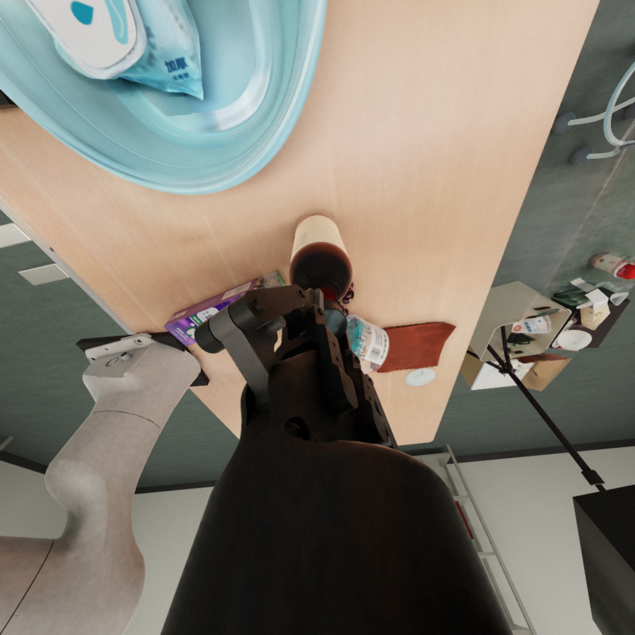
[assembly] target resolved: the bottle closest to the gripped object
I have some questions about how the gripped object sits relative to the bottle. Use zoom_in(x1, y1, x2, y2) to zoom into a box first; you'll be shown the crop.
zoom_in(280, 250, 380, 350)
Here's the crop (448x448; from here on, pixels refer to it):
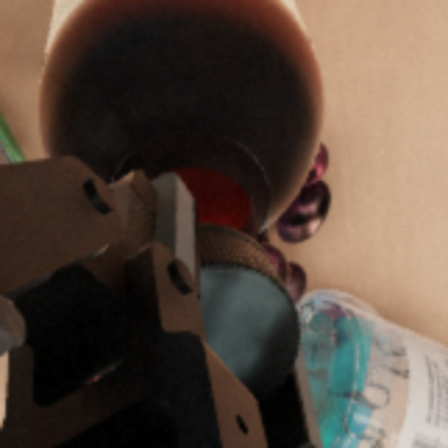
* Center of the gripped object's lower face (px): (197, 302)
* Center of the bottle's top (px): (189, 204)
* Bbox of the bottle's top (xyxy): [109, 132, 269, 269]
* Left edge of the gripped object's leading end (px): (113, 314)
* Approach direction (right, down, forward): [-0.03, -0.62, 0.78]
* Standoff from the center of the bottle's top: 25 mm
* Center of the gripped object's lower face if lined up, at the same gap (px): (195, 279)
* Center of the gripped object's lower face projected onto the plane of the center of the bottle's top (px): (191, 225)
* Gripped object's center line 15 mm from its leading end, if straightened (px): (202, 357)
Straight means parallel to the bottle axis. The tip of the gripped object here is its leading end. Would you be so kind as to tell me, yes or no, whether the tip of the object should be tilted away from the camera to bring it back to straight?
No
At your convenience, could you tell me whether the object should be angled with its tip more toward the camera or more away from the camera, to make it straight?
Toward
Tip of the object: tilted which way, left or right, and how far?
7° to the left
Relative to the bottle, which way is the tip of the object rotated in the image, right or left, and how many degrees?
Left, 7 degrees
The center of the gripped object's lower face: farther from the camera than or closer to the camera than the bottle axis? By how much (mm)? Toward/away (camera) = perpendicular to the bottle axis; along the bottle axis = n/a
Farther, 5 mm
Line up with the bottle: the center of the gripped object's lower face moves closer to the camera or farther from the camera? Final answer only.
Closer
